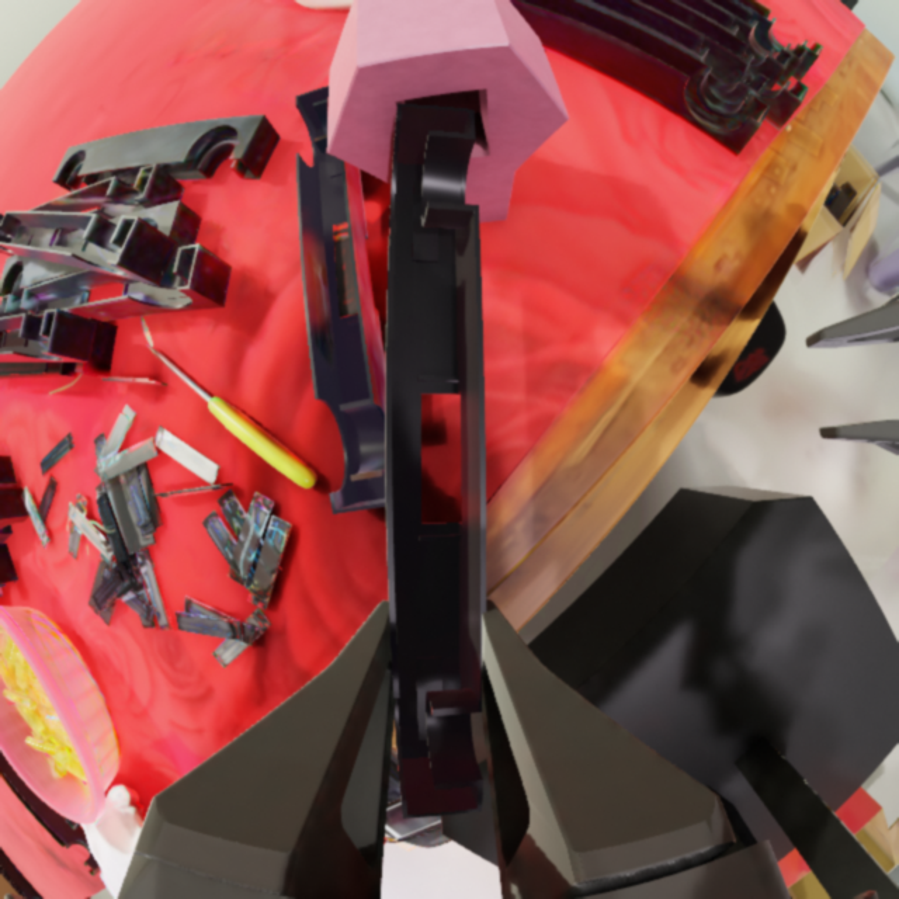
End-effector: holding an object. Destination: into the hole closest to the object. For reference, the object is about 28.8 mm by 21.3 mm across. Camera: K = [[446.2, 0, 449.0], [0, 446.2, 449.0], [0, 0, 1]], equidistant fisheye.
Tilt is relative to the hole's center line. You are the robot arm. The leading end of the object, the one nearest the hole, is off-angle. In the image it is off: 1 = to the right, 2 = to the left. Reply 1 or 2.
1
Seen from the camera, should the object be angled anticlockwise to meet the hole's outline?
Yes
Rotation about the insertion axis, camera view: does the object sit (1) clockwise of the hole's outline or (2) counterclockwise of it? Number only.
1
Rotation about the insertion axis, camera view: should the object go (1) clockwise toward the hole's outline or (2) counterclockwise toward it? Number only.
2
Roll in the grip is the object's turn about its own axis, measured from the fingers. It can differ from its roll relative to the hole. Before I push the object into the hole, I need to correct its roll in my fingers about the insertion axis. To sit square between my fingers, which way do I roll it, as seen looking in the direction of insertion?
Counterclockwise
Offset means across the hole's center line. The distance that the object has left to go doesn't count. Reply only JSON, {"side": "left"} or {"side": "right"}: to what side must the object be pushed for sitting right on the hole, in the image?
{"side": "right"}
